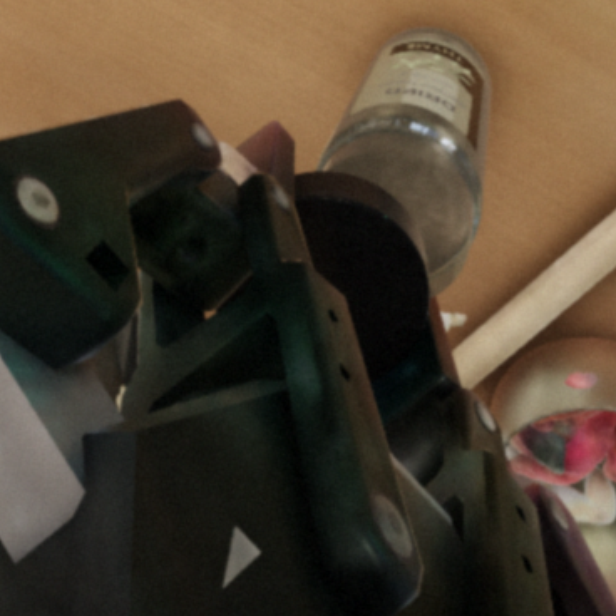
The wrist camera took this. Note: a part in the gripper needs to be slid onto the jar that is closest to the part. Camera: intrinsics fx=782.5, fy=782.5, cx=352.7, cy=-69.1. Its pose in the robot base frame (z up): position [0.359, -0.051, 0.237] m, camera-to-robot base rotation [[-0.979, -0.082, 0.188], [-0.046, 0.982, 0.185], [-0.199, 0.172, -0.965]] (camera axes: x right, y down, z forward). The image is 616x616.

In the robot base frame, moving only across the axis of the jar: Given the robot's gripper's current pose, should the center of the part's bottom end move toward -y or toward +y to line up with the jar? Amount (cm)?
0.71 cm -y
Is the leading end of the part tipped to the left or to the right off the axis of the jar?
Left
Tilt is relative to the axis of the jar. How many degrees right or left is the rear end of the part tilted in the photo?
11° right.
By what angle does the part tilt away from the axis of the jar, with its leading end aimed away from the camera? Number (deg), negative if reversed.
4
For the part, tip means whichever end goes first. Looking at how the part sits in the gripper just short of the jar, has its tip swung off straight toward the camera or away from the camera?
Its tip has swung 4° away from the camera.
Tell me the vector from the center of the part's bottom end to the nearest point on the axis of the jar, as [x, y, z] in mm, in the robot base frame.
[-12.1, -7.1, 0.0]
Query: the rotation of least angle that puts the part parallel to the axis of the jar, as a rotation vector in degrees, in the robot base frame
[-1, 11, 0]
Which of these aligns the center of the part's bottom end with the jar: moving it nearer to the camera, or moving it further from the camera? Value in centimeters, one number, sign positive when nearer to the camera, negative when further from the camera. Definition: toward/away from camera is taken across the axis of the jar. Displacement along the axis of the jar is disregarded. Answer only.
0.99
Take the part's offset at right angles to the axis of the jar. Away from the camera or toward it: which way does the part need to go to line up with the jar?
toward
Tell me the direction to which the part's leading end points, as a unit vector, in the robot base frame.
[0.20, 0.02, -0.98]
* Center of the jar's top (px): (386, 229)
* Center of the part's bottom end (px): (323, 266)
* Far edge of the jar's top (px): (361, 298)
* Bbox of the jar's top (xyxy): [305, 152, 470, 305]
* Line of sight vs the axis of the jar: 32 degrees
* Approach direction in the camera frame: [0.20, -0.17, 0.96]
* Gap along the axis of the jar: 0.58 cm
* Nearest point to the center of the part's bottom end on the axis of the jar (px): (382, 244)
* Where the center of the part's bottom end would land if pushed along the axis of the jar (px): (329, 250)
